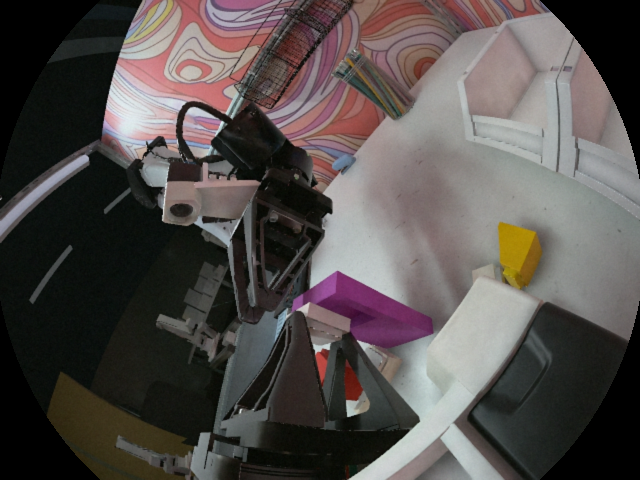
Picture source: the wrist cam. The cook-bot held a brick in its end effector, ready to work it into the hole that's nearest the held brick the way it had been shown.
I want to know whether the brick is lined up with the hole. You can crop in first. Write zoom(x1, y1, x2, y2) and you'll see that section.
zoom(210, 220, 410, 420)
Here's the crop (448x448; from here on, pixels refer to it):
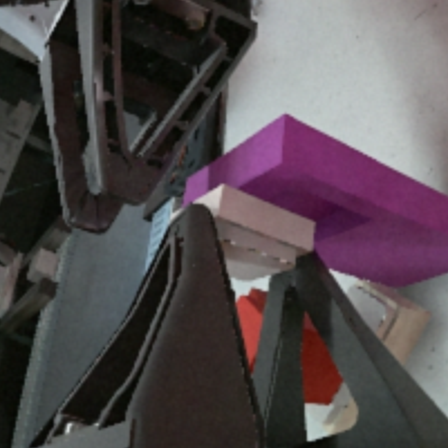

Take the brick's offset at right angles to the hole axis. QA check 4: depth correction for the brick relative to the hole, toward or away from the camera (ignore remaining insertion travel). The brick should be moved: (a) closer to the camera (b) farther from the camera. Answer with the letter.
b

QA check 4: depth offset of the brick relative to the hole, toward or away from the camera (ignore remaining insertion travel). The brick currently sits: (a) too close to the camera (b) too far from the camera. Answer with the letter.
a

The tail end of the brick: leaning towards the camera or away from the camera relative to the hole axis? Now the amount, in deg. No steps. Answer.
0.1° towards

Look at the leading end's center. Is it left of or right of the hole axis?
Left

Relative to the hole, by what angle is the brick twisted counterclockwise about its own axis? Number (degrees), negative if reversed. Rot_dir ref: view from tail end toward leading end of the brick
1.2

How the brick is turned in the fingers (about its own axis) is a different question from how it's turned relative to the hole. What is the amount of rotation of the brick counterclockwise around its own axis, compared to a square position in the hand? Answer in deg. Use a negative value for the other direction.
-1.0

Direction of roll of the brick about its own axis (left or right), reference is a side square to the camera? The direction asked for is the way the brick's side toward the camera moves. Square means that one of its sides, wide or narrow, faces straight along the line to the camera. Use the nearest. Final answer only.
Right

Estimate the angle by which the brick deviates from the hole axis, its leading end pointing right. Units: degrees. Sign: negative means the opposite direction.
1.6

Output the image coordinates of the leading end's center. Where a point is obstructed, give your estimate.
[240, 218]

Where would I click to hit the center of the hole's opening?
[300, 220]

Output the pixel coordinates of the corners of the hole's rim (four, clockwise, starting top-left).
[227, 218], [293, 185], [374, 219], [305, 246]

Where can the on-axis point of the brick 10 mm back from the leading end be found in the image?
[235, 249]

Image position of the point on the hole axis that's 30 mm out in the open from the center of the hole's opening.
[293, 311]

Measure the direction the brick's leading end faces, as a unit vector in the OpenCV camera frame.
[0.14, -0.71, 0.69]

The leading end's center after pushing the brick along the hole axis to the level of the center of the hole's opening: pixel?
[242, 205]

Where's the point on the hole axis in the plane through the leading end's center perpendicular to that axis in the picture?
[299, 233]

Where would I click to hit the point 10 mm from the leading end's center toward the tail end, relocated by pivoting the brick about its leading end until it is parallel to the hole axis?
[236, 249]

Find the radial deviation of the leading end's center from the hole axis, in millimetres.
19.6
